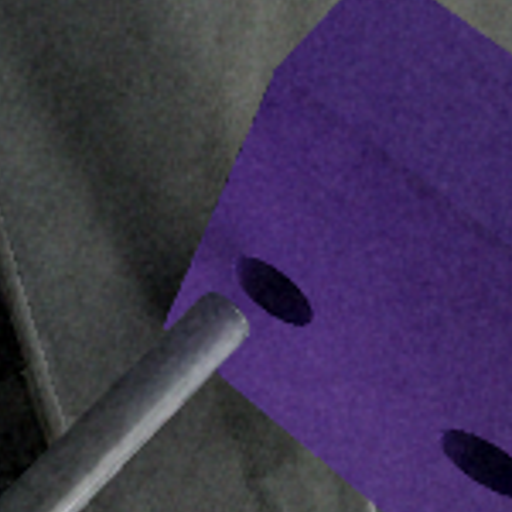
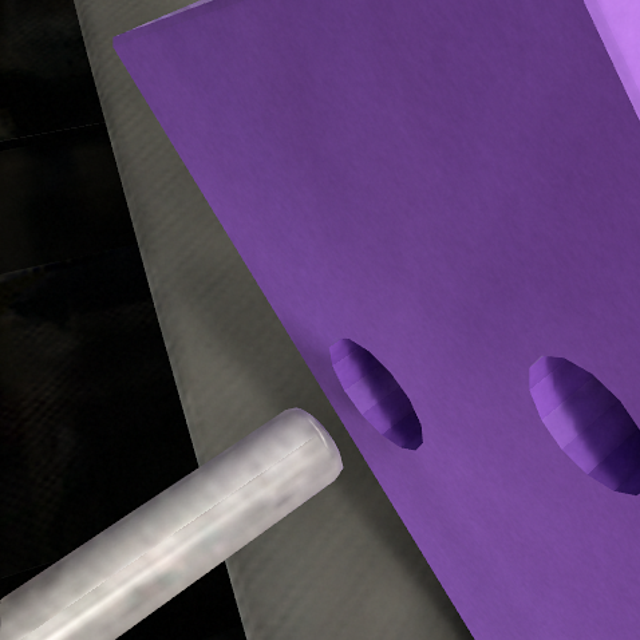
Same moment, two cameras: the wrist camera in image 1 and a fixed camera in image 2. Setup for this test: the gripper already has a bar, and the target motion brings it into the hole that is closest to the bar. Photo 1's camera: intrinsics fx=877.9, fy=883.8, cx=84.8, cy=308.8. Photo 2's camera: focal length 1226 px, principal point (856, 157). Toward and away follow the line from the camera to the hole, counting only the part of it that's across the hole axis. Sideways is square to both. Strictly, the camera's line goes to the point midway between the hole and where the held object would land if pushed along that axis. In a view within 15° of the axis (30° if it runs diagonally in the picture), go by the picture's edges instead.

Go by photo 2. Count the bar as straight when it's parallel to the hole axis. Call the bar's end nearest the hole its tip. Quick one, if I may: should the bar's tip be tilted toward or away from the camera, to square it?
Away
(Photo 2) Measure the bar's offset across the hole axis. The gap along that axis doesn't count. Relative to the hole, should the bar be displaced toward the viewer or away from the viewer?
Toward the viewer
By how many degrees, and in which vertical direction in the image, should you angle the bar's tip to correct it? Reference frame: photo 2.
2° up
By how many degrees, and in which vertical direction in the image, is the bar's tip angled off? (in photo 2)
2° down
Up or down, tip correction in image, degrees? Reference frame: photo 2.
Up 2°
